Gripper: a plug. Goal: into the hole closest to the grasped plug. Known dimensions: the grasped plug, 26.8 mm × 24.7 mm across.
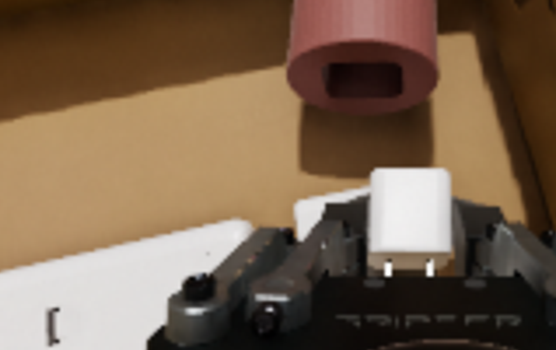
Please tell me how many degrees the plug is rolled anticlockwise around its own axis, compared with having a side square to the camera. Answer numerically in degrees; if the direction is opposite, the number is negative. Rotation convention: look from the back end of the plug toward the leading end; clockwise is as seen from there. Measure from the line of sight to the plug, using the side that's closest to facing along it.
-3
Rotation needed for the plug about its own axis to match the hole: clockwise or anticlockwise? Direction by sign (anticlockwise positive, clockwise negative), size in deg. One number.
4
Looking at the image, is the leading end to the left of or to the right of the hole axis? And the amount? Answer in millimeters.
right, 16.2 mm
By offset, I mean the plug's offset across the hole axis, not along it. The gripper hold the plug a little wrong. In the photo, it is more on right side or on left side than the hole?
Right side
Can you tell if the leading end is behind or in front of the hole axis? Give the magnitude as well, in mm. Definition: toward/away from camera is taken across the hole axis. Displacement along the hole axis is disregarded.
Unclear from this view: somewhere between 7.0 mm behind and 18.0 mm behind. A closer look or another angle would help.
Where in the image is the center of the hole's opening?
[363, 81]
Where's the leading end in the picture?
[409, 178]
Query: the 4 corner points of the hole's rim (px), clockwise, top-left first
[318, 63], [402, 61], [404, 97], [327, 99]
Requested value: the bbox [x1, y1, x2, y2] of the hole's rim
[318, 61, 404, 99]
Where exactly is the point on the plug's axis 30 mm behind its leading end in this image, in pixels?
[408, 269]
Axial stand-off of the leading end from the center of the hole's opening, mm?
32.2 mm
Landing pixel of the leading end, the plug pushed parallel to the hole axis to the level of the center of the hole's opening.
[407, 94]
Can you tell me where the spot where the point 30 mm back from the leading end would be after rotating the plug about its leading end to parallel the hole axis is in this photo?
[410, 268]
